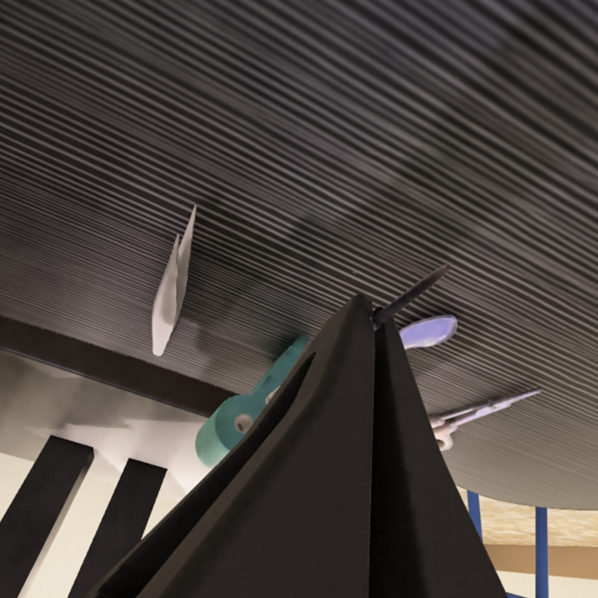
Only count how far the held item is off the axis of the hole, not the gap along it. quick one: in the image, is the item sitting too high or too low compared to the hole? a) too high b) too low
a
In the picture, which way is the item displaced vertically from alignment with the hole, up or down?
Up
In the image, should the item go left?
Yes
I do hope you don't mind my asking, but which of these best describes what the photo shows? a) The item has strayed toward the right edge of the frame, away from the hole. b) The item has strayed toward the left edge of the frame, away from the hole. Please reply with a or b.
a
